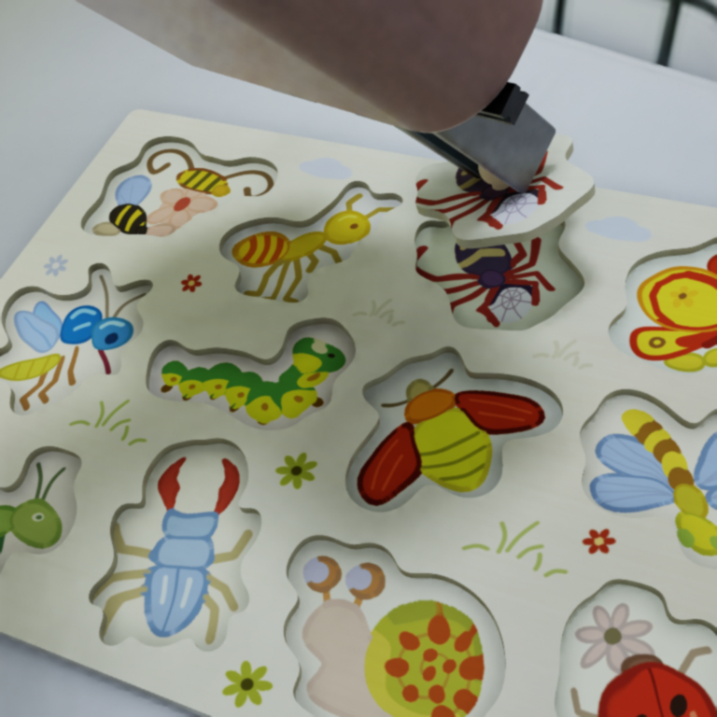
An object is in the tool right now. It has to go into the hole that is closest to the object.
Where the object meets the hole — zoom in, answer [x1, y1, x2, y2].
[350, 0, 700, 350]
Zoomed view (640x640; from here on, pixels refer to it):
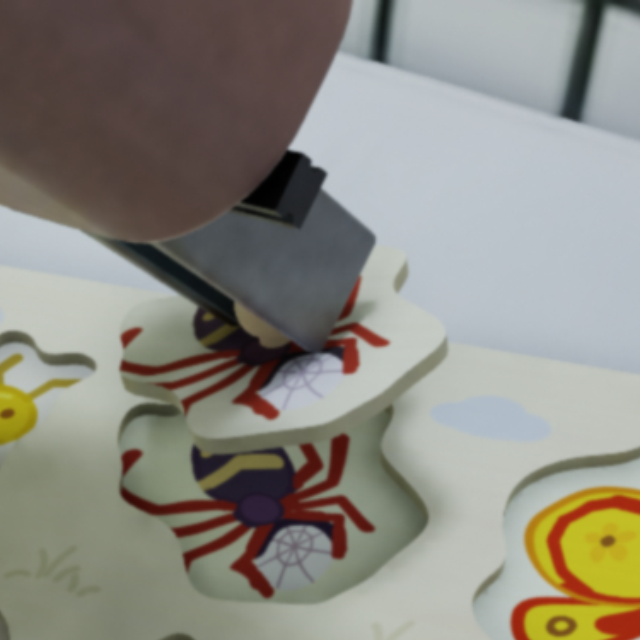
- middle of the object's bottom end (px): (273, 348)
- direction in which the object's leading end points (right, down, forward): [0.29, 0.72, 0.63]
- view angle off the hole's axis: 43 degrees
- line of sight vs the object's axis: 59 degrees
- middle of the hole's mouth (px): (266, 476)
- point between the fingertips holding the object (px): (297, 280)
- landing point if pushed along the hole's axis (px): (272, 458)
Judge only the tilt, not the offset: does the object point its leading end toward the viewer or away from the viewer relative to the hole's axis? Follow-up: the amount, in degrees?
toward, 11 degrees
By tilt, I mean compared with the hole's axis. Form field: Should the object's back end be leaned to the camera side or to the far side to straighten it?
The back end should be leaned 11° to the camera side.
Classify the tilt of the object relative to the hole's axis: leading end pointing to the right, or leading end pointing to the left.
right
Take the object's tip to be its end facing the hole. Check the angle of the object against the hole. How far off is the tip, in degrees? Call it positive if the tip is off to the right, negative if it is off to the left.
+12°
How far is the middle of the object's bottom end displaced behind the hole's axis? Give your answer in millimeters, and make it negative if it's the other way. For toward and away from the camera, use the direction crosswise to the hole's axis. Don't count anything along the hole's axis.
5
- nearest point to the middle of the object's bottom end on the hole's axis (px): (267, 365)
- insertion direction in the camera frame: [0.12, 0.59, 0.80]
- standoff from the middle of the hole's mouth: 30 mm
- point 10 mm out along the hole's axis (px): (267, 440)
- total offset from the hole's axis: 5 mm
